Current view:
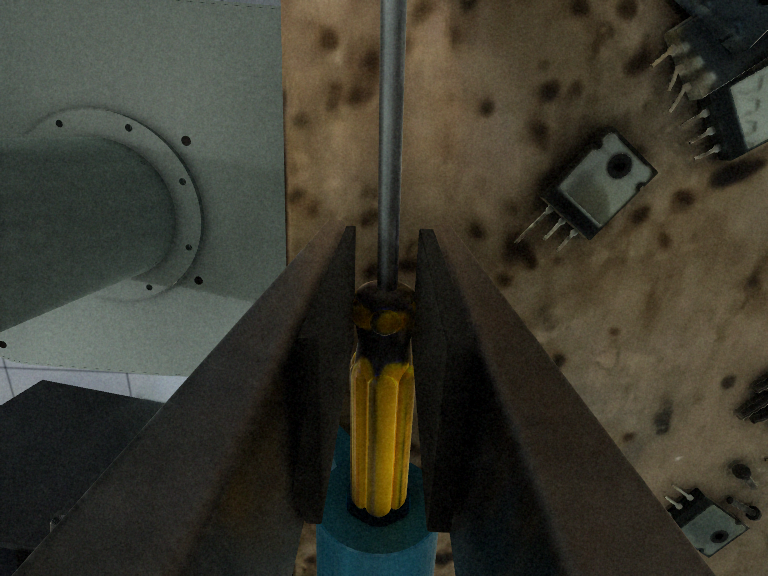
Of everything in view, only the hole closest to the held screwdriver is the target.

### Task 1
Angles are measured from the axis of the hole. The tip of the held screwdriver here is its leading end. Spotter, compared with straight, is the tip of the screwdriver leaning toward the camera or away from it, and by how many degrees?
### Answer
Away from the camera, 6.8°
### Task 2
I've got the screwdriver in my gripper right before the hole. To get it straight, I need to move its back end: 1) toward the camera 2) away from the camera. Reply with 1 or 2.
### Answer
2
